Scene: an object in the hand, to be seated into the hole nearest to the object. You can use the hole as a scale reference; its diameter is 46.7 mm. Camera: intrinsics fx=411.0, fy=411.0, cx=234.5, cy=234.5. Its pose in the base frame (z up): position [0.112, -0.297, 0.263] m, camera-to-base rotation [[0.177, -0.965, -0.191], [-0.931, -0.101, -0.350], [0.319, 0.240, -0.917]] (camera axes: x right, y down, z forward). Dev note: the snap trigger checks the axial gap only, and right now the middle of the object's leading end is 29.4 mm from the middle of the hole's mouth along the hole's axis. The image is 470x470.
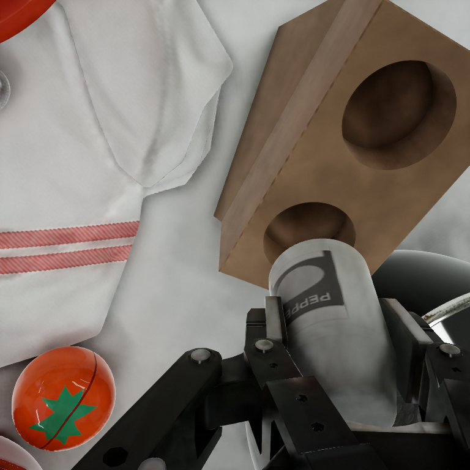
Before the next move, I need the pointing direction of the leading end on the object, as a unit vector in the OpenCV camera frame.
[0.04, -0.51, 0.86]
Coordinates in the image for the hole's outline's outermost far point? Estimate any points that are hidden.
(317, 275)
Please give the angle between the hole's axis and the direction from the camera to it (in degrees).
37.0
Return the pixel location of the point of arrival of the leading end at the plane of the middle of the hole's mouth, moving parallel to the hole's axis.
(308, 242)
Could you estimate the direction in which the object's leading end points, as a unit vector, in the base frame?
[0.33, -0.28, -0.90]
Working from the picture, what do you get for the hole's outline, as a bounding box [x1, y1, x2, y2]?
[262, 202, 355, 276]
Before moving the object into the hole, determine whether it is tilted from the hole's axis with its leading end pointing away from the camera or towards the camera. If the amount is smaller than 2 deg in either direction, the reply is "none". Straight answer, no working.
Away
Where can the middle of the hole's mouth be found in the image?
(308, 241)
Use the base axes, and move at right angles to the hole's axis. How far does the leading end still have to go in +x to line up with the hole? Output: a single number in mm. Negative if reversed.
0
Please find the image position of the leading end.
(318, 280)
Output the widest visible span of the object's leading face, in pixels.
100
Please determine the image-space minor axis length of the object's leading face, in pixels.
79
